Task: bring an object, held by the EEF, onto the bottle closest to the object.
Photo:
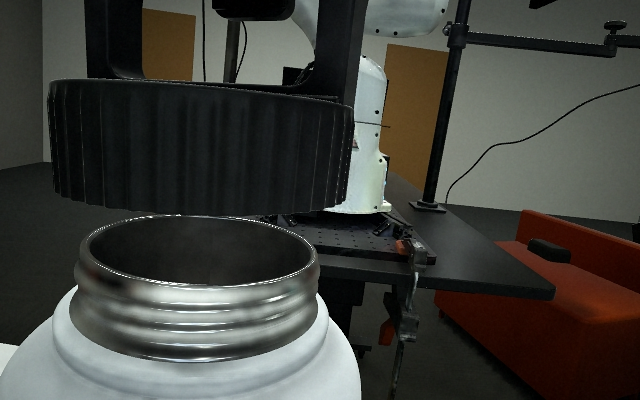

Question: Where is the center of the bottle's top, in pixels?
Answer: (207, 240)
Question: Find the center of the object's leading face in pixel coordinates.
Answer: (212, 188)
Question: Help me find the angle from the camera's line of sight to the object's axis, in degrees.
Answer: 82
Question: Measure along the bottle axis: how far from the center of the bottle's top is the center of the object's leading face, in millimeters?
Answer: 13.5 mm
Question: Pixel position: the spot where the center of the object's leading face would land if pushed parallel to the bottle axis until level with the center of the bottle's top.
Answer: (208, 239)
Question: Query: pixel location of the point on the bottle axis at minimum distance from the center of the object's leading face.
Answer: (212, 189)
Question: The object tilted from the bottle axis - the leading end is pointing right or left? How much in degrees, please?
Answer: 3 degrees right
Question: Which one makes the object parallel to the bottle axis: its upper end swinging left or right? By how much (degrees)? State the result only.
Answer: 3 degrees right
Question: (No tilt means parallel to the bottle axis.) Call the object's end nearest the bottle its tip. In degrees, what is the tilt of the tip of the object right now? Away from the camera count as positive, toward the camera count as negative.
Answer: -2°
